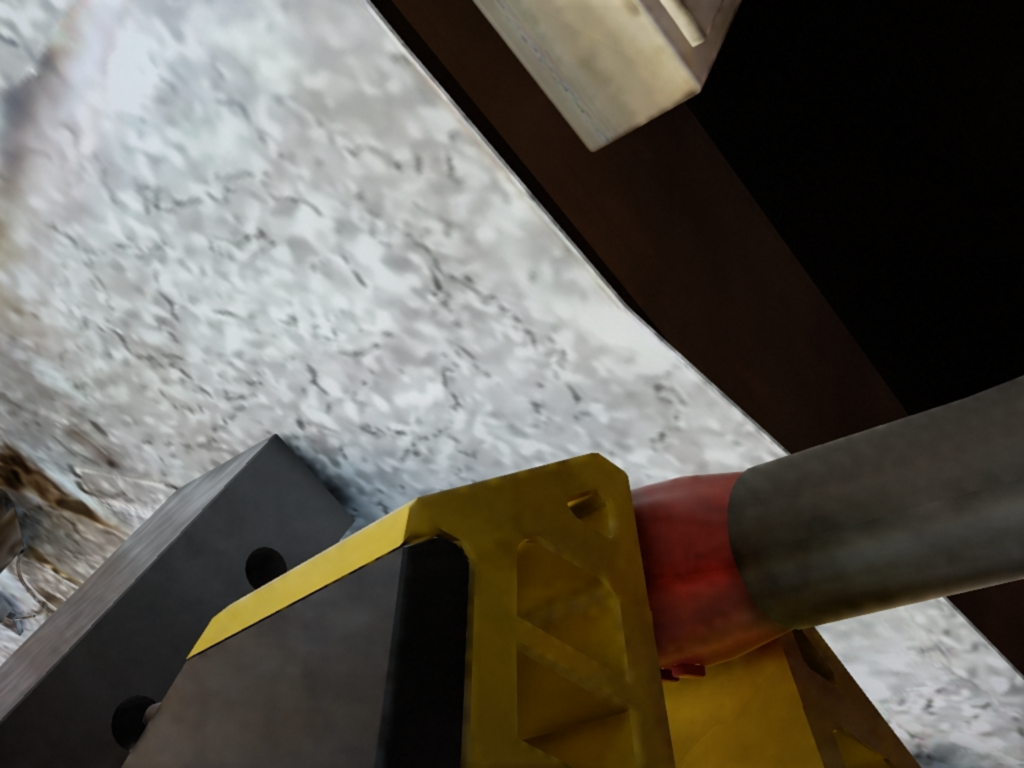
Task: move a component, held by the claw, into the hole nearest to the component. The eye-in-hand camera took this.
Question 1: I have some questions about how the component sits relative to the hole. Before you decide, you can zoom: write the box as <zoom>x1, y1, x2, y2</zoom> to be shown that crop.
<zoom>100, 658, 210, 768</zoom>
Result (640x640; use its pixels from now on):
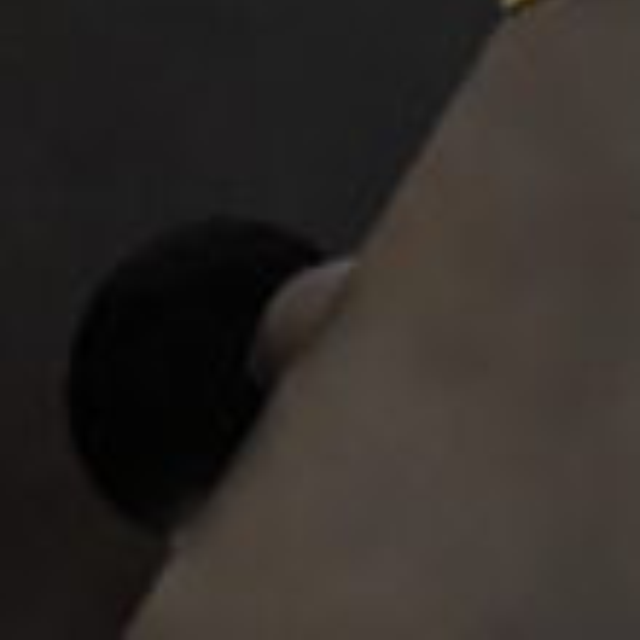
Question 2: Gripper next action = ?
Swing the component's tail end 2° away from the camera, pivoting on its leading end. Then push it straight in.
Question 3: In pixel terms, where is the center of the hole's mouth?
(221, 380)
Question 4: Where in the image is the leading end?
(247, 368)
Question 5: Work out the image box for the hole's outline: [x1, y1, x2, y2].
[67, 218, 371, 546]
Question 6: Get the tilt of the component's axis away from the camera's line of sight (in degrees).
22°
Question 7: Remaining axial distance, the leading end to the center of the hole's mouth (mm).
2.3 mm
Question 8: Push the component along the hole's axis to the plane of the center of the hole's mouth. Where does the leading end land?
(216, 376)
